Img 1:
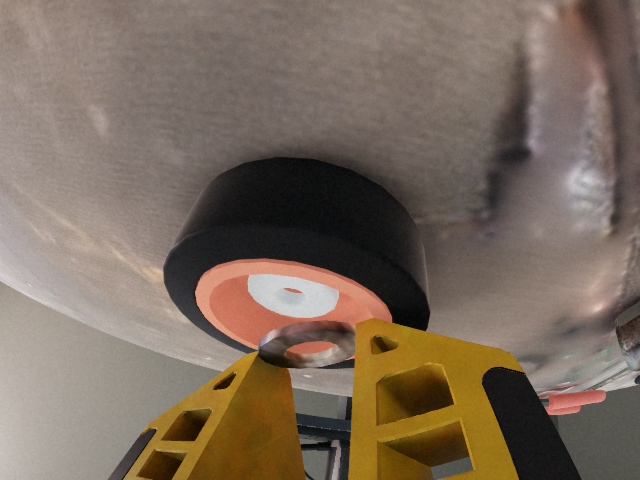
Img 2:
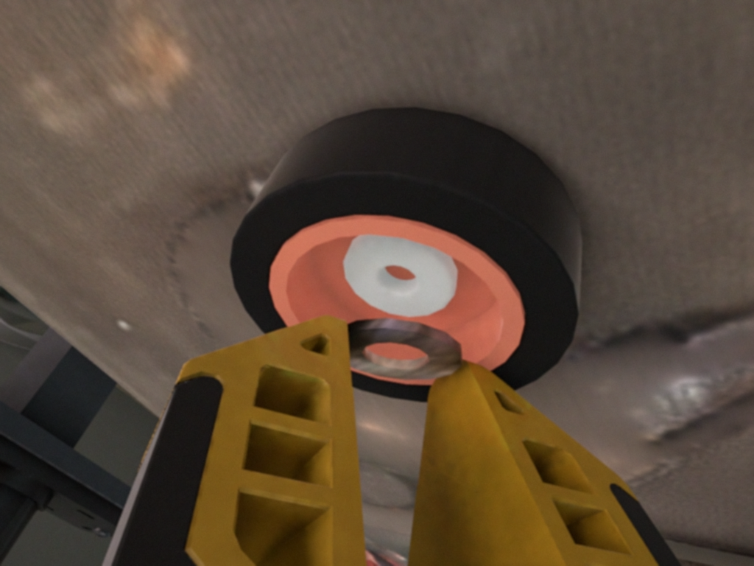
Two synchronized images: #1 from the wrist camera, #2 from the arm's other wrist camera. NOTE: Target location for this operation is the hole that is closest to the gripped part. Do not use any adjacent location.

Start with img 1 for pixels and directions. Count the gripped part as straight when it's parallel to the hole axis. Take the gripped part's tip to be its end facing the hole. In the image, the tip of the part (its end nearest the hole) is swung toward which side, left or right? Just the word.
left
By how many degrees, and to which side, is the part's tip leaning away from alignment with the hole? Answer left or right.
13 degrees, left
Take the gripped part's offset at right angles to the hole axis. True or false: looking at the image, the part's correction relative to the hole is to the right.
False
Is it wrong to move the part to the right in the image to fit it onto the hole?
Yes
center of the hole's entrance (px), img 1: [290, 326]
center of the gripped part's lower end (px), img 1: [310, 344]
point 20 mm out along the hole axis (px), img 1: [276, 403]
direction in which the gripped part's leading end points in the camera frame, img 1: [-0.12, -0.75, 0.65]
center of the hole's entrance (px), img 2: [388, 314]
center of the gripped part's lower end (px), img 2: [396, 347]
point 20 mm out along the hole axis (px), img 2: [360, 400]
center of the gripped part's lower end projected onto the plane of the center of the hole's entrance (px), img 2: [401, 331]
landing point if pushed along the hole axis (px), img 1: [312, 329]
